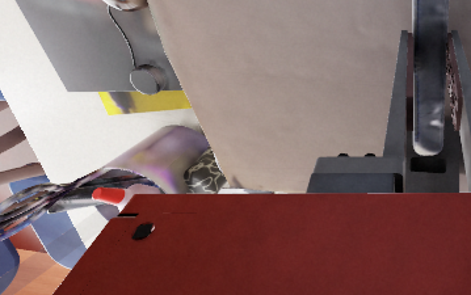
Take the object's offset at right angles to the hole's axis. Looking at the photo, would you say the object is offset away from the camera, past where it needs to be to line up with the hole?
Yes

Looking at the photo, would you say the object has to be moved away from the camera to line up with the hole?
No

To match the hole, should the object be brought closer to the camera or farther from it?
Closer

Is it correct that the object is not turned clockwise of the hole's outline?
Yes

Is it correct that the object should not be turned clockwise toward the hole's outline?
No
